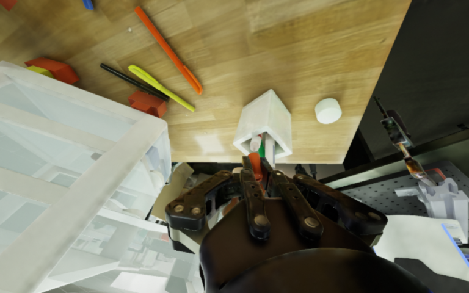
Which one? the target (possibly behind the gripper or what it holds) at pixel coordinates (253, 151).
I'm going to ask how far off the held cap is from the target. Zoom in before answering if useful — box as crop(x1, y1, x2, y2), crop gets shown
crop(220, 100, 320, 200)
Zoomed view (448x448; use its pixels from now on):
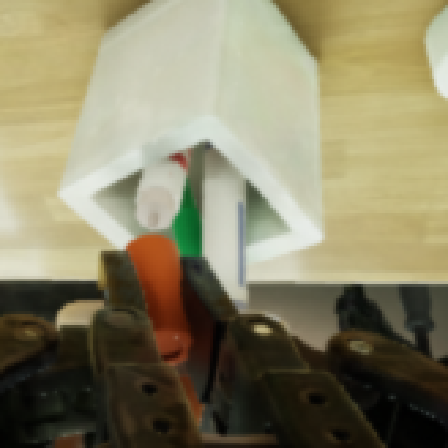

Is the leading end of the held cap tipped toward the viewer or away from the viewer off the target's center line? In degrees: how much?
13° away

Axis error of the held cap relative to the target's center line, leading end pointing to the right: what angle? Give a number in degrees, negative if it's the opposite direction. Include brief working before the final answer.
Leading end at (150, 255)
30 mm back along its center line: (164, 338)
If it were straight, that would be at (134, 351)
The difference has a component of 26.9 px to the right
At about 4.13 px/mm, that's 26.9 / 4.13 = 6.5 mm
Its back end leans asin(6.5 / 30) = 13° that way, so its leading end points to the left
So: -13

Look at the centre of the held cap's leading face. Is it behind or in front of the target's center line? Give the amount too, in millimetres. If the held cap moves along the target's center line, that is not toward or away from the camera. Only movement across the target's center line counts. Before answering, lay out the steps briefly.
Leading end at (150, 255), target at (151, 228)
Gap along the axis ≈ 16.8 mm
Pushed straight on, it lands at (157, 209)
Its miss has a component of 19.5 px toward the viewer
Scale that way ≈ 2.09 px/mm
Offset = 19.5 / 2.09 = 9.3 mm
So: 9.3 mm in front

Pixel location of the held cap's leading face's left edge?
(121, 254)

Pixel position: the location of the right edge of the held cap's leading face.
(178, 256)

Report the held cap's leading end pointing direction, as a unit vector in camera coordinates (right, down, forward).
[-0.01, -0.61, 0.79]

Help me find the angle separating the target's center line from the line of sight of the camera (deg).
52
